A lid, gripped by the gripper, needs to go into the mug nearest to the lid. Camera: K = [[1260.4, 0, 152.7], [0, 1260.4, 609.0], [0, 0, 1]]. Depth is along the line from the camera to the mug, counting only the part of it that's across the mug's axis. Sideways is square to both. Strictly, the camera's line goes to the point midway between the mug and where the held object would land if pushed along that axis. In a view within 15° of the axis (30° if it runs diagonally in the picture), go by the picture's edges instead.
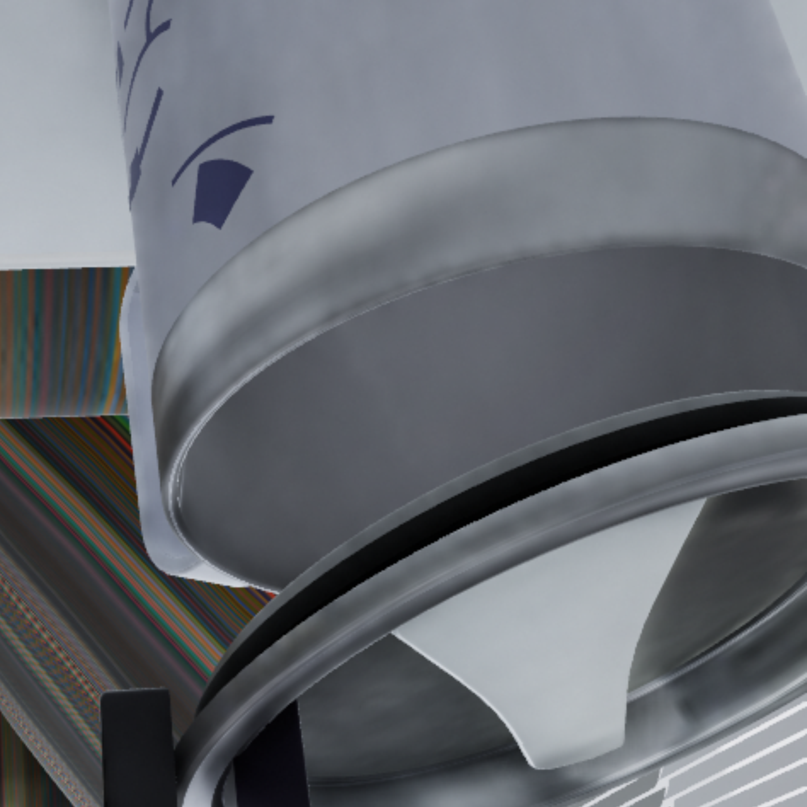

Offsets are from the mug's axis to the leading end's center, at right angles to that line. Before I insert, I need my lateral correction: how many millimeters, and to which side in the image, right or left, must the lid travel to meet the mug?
1.4 mm, right

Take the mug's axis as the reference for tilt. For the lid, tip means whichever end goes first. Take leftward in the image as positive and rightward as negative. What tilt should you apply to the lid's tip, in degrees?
-12°

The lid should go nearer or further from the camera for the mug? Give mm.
Further, 10.2 mm.

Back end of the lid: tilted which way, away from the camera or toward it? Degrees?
Toward the camera, 2°
